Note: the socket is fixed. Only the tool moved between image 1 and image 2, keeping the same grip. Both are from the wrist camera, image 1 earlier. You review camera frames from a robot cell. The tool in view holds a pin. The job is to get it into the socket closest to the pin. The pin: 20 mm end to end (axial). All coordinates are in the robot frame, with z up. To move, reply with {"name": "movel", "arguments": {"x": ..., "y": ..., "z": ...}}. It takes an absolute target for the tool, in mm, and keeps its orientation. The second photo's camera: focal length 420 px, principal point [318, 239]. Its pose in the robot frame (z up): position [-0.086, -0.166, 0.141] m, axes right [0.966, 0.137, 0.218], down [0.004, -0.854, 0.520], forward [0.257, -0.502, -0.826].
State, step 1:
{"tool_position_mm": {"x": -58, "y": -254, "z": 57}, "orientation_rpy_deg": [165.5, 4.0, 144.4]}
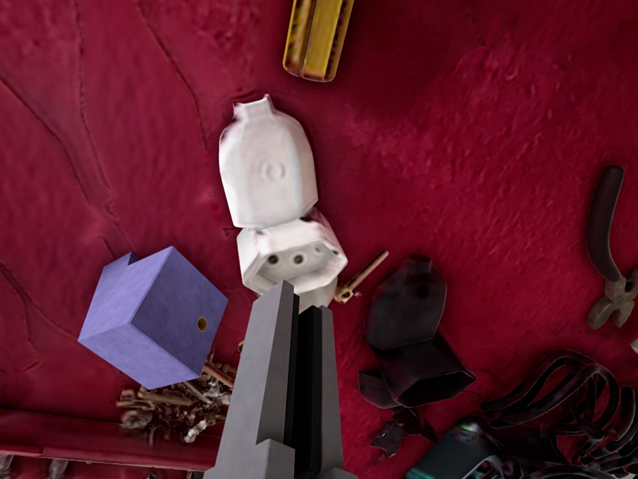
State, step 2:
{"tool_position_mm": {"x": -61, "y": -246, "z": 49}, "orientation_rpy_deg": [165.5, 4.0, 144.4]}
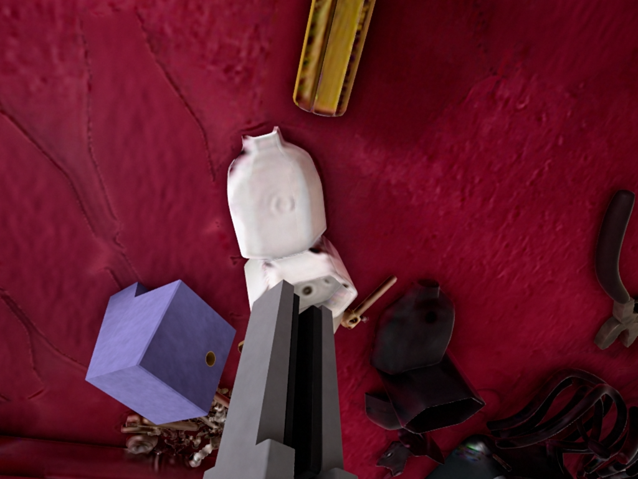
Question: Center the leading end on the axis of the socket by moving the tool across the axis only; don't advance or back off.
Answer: {"name": "movel", "arguments": {"x": -56, "y": -249, "z": 46}}
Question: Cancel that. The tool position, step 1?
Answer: {"x": -58, "y": -254, "z": 57}
